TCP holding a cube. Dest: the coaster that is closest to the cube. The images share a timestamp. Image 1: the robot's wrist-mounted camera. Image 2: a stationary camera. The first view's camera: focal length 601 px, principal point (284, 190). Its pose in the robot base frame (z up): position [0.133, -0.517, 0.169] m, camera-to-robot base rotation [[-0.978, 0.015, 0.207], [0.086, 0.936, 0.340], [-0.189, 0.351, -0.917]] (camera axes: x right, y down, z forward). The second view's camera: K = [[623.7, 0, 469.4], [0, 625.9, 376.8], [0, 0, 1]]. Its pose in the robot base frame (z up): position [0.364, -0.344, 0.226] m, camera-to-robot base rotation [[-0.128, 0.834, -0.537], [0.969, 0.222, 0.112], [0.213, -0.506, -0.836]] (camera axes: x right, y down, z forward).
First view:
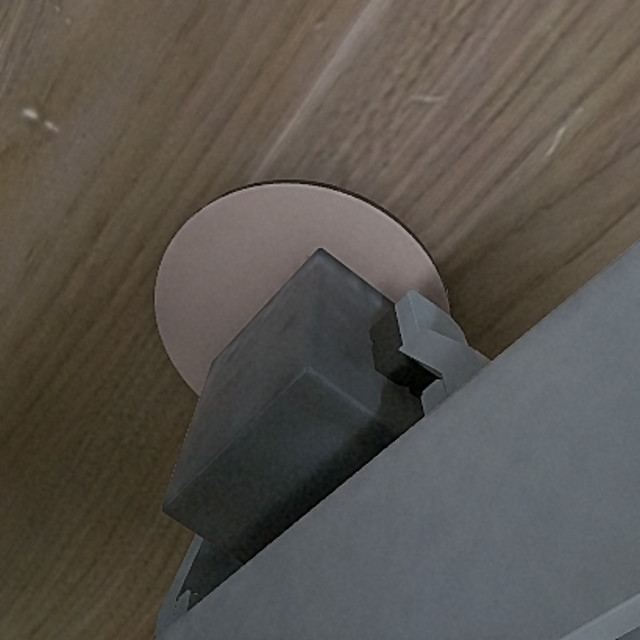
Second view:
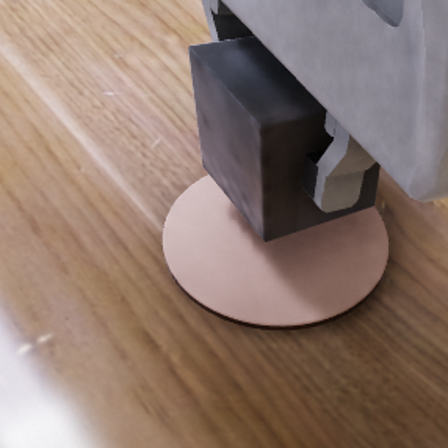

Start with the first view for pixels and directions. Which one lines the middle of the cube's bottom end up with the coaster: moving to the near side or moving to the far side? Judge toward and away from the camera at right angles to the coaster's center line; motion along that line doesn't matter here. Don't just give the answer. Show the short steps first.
The first view: leading end at (335, 359), coaster at (295, 325)
The second view: leading end at (290, 187), coaster at (280, 235)
Let g be the gap along the axis, d the offset away from the first view's camera, and s the offset to the right in the first view
s ≈ 14.3 mm
In the first view it looks 5.9 mm out along the axis: 0.57 g + 0.82 d - 0.05 s = 5.9
In the second view it looks 20.9 mm out along the axis: 0.68 g - 0.41 d + 0.61 s = 20.9
Solving: g = 16.0 mm, d = -3.1 mm
Final answer: Far side
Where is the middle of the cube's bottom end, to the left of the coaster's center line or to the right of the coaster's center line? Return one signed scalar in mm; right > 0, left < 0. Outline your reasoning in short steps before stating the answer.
Leading end at (335, 359), coaster at (295, 325)
Gap along the axis ≈ 16.1 mm
Pushed straight on, it lands at (341, 329)
Its miss has a component of 44.6 px right
Scale that way ≈ 3.11 px/mm
Offset = 44.6 / 3.11 = 14.3 mm
Final answer: 14.3
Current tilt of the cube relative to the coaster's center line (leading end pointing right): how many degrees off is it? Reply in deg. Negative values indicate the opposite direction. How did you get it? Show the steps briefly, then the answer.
Leading end at (335, 359)
30 mm back along its center line: (332, 434)
If it were straight, that would be at (322, 432)
The difference has a component of 10.3 px right
At about 4.05 px/mm, that's 10.3 / 4.05 = 2.5 mm
Its back end leans asin(2.5 / 30) = 5° that way, so its leading end points left
Final answer: -5
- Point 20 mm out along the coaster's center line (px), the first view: (284, 363)
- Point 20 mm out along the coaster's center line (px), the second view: (278, 203)
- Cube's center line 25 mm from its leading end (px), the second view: (291, 137)
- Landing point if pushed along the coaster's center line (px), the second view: (291, 213)
